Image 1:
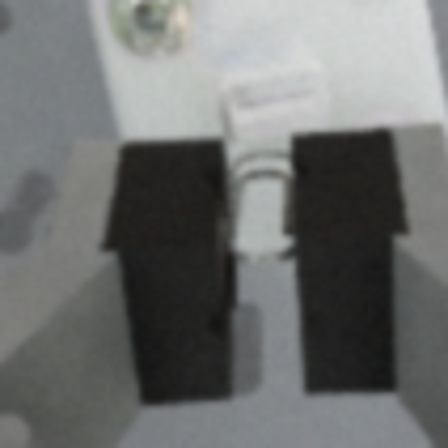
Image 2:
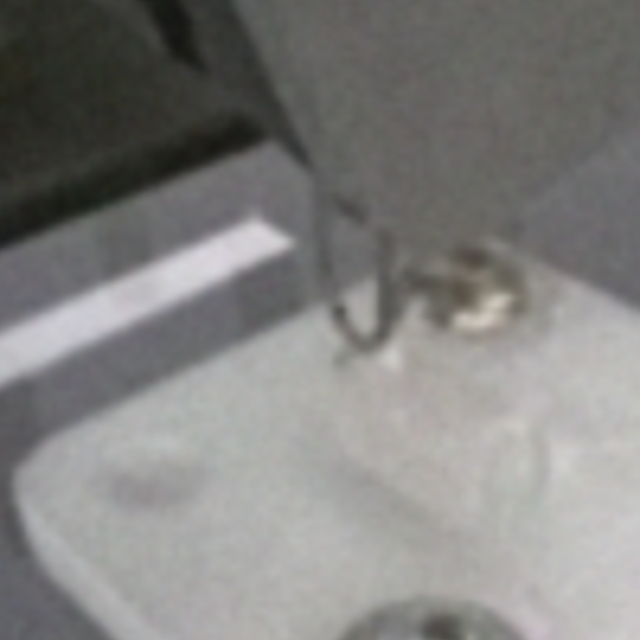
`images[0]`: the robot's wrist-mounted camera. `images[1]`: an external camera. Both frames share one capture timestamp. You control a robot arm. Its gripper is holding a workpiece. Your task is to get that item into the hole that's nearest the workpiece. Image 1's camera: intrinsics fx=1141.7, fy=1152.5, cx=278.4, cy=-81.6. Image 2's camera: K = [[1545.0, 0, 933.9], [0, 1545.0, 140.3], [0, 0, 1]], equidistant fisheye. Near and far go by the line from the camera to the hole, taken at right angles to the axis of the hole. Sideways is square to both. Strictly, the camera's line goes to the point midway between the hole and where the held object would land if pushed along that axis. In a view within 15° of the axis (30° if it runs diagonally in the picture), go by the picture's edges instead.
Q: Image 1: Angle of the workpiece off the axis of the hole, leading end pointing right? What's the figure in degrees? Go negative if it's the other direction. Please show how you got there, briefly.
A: Leading end at [267, 153]
30 mm back along its center line: [258, 242]
If it were straight, that would be at [261, 269]
The difference has a component of 4.5 px left
At about 11.38 px/mm, that's 4.5 / 11.38 = 0.4 mm
Its rear end leans asin(0.4 / 30) = 1° that way, so its leading end points right
=> 1

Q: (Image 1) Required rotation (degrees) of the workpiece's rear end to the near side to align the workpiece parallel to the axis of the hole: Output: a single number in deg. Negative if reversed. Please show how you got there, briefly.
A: Leading end at [267, 153]
30 mm back along its center line: [258, 242]
If it were straight, that would be at [261, 269]
The difference has a component of 26.2 px to the near side
At about 10.93 px/mm, that's 26.2 / 10.93 = 2.4 mm
Its rear end leans asin(2.4 / 30) = 5° that way, so its leading end points to the far side
=> -5

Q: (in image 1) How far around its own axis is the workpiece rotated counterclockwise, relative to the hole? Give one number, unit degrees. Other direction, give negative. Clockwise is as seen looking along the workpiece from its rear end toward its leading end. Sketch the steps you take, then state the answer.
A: Across its leading end, its midline runs from [242, 154] to [292, 152]
Matched to the hole, that would run from [242, 158] to [292, 148]
So it's rolled about 9° clockwise
=> -9

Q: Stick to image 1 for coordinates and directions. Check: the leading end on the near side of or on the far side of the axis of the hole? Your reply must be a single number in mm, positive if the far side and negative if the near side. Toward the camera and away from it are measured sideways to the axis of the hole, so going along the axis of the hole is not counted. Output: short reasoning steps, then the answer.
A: Image 1: leading end at [267, 153], hole at [273, 107]
Image 2: leading end at [356, 349], hole at [438, 377]
Let g be the gap along the axis, d the offset away from image 1's camera, and s the offset to the right in image 1
s ≈ -0.5 mm
In image 1 it looks 5.1 mm out along the axis: 0.29 g + 0.96 d + 0.01 s = 5.1
In image 2 it looks 1.8 mm out along the axis: 0.83 g - 0.23 d - 0.51 s = 1.8
Solving: g = 3.1 mm, d = 4.4 mm
=> 4.4
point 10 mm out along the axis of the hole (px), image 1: [272, 135]
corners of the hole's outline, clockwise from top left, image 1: [231, 106], [313, 89], [317, 108], [235, 125]
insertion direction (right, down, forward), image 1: [0.01, -0.14, 0.99]
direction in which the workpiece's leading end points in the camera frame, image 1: [0.02, -0.06, 1.00]
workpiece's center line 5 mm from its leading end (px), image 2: [353, 265]
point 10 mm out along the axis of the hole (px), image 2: [425, 216]
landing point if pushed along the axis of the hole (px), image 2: [362, 396]
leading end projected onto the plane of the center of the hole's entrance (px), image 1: [267, 144]

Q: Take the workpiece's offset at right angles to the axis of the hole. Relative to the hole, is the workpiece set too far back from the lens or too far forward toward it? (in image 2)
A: Too far forward toward the lens, 1.2 mm.

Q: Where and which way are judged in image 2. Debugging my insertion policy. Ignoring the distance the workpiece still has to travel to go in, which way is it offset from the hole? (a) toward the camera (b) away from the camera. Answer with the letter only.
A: a
